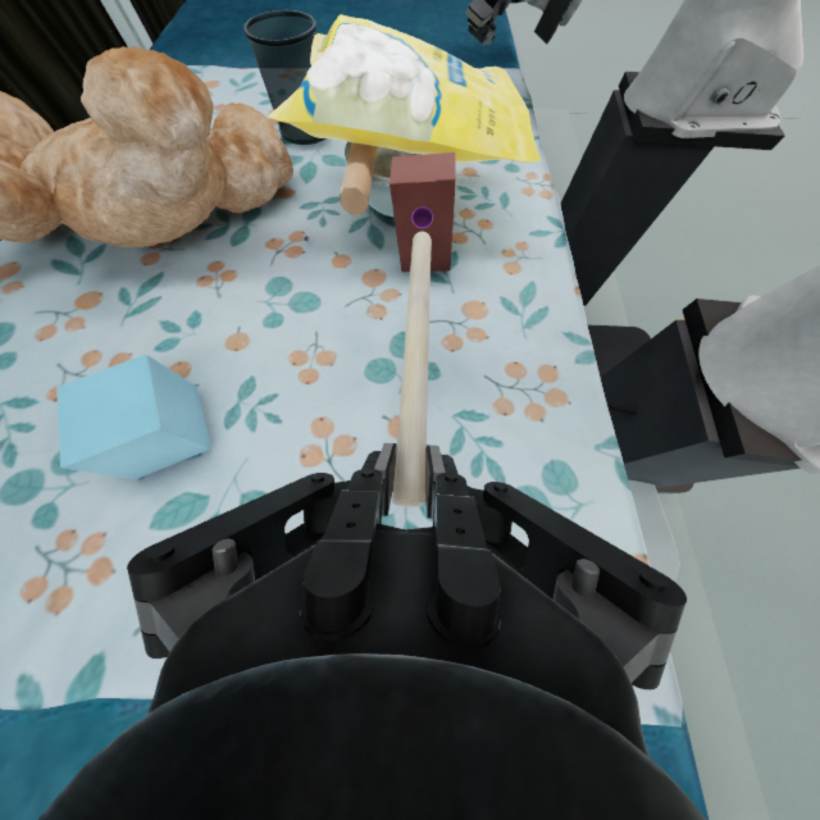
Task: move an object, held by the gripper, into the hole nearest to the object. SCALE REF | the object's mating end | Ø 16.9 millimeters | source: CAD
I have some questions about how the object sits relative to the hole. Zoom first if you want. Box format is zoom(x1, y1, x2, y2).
zoom(320, 170, 480, 330)
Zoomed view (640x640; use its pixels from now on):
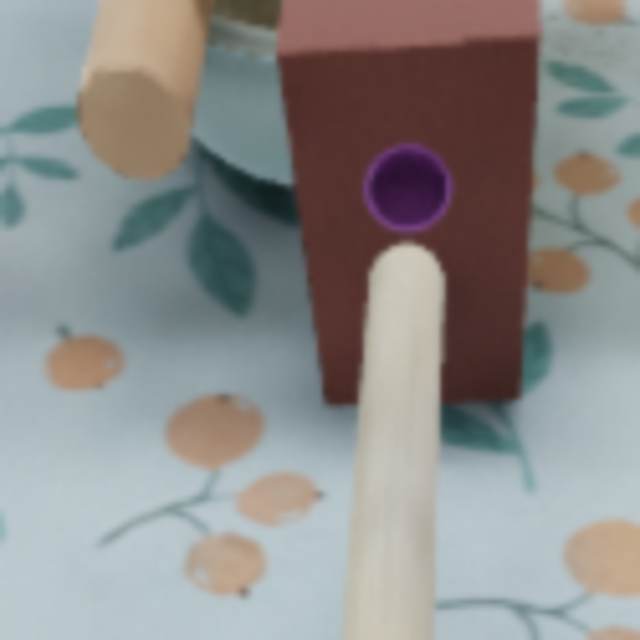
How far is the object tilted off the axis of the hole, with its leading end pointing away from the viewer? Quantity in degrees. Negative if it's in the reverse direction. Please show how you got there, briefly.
Leading end at (406, 280)
50 mm back along its center line: (399, 420)
If it were straight, that would be at (397, 447)
The difference has a component of 25.0 px toward the viewer
At about 3.79 px/mm, that's 25.0 / 3.79 = 6.6 mm
Its back end leans asin(6.6 / 50) = 8° that way, so its leading end points away from the viewer
=> 8
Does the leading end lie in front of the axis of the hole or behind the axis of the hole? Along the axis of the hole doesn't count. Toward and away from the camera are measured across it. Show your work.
Leading end at (406, 280), hole at (408, 189)
Gap along the axis ≈ 37.2 mm
Pushed straight in, it lands at (412, 171)
Its miss has a component of 18.5 px toward the viewer
Scale that way ≈ 4.14 px/mm
Offset = 18.5 / 4.14 = 4.5 mm
=> In front
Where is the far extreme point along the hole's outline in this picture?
(406, 227)
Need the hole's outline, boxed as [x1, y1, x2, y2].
[370, 150, 446, 226]
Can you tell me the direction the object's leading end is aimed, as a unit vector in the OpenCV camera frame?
[0.05, -0.87, 0.49]
